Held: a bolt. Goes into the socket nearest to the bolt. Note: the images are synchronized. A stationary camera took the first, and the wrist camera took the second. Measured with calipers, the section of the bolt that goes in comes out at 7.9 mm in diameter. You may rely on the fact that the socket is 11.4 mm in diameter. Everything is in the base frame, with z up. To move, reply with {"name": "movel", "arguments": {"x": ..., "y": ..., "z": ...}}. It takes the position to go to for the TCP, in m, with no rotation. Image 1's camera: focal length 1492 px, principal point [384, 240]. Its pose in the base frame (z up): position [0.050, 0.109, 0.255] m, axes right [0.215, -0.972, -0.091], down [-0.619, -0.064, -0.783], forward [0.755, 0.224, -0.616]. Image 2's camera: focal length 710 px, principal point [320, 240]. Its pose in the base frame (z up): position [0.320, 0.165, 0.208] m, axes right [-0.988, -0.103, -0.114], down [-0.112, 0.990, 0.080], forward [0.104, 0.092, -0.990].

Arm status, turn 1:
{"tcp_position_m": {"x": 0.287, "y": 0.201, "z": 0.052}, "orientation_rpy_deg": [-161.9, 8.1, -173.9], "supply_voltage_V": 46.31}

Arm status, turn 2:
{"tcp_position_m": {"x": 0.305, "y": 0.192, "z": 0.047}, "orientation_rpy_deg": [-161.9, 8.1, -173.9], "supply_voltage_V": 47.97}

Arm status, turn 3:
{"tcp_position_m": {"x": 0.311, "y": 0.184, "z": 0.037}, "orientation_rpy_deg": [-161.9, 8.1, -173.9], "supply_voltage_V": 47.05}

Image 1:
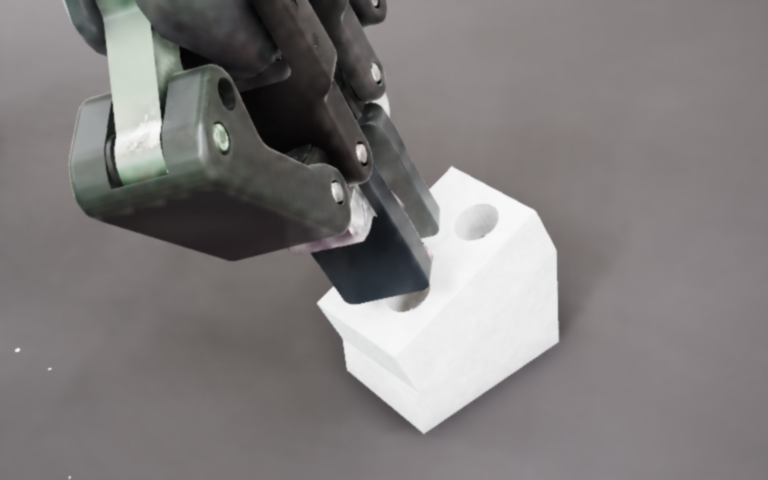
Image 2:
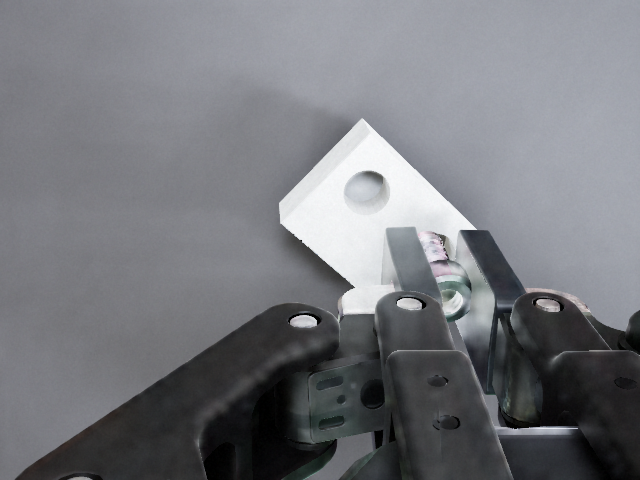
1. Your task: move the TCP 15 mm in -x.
{"name": "movel", "arguments": {"x": 0.296, "y": 0.184, "z": 0.037}}
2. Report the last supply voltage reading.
47.05 V
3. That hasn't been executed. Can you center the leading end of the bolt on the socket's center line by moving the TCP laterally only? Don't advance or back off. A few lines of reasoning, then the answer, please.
Now at {"x": 0.311, "y": 0.184, "z": 0.037}
Move by {"x": -0.004, "y": 0.004, "z": -0.002}
x: 0.311 - 0.004 = 0.307
y: 0.184 + 0.004 = 0.188
z: 0.037 - 0.002 = 0.035
So: {"name": "movel", "arguments": {"x": 0.307, "y": 0.188, "z": 0.035}}
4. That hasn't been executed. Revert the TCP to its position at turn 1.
{"name": "movel", "arguments": {"x": 0.287, "y": 0.201, "z": 0.052}}
